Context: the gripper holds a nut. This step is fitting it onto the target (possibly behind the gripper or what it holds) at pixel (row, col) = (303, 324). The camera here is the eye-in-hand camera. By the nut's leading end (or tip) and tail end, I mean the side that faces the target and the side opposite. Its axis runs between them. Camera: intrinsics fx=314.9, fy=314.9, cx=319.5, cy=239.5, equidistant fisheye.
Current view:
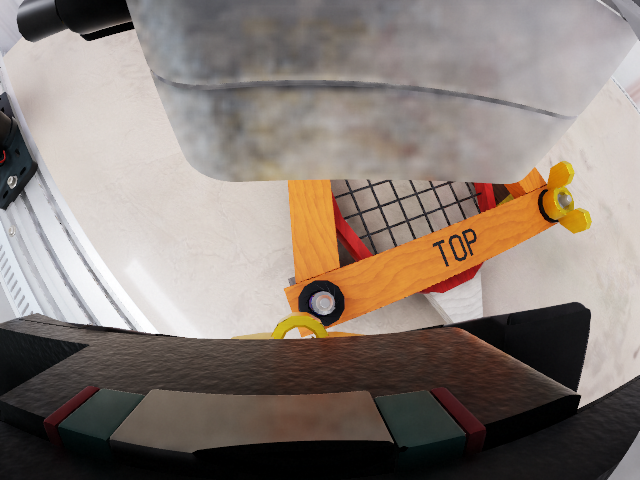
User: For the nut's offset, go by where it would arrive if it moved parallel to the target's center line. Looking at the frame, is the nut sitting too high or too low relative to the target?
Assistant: Too low
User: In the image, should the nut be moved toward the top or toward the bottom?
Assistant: Top
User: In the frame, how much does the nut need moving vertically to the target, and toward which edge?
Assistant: 14.9 mm, toward the top edge
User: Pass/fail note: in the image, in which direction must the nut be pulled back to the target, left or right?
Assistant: Right
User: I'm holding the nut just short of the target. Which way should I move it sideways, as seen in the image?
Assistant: Right.
